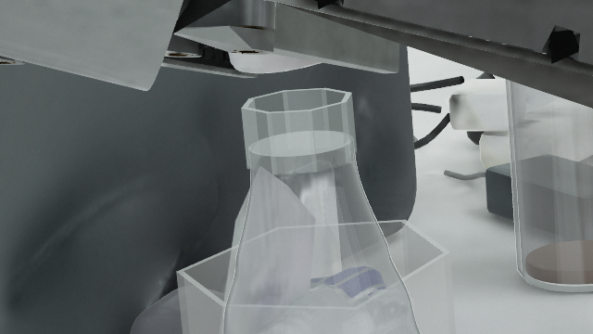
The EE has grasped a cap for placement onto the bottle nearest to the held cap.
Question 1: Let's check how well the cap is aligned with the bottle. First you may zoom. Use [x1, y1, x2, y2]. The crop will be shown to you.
[150, 0, 390, 240]
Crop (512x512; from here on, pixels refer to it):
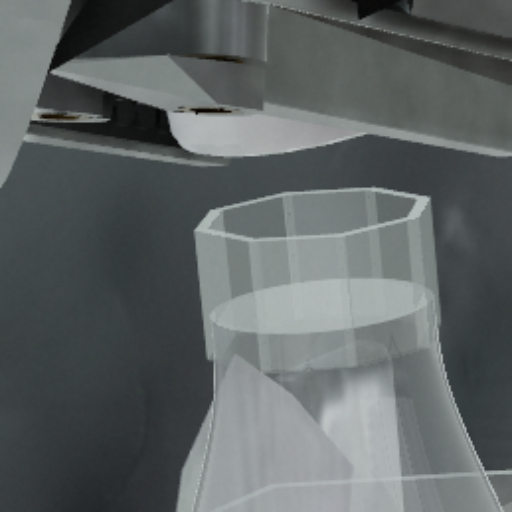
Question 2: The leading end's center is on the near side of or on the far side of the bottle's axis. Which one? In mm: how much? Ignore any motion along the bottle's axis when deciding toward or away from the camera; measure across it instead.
far side, 1 mm
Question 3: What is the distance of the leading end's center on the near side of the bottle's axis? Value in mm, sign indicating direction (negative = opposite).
-1
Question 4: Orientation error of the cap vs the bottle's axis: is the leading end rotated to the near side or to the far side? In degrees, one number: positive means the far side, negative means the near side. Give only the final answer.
+3
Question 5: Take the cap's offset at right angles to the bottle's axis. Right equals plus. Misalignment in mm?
2 mm
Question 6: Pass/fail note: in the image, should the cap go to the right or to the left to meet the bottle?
To the left
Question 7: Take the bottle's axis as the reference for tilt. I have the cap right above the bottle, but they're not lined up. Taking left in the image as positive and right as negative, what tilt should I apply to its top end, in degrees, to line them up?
-7°
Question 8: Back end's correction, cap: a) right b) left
a
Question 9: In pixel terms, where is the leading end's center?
(316, 116)
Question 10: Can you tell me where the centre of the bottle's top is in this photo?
(311, 213)
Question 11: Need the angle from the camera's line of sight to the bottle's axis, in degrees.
78°
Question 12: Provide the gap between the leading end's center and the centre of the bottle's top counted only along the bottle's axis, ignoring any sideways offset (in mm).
11 mm
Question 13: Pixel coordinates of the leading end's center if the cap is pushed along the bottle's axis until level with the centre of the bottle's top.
(324, 210)
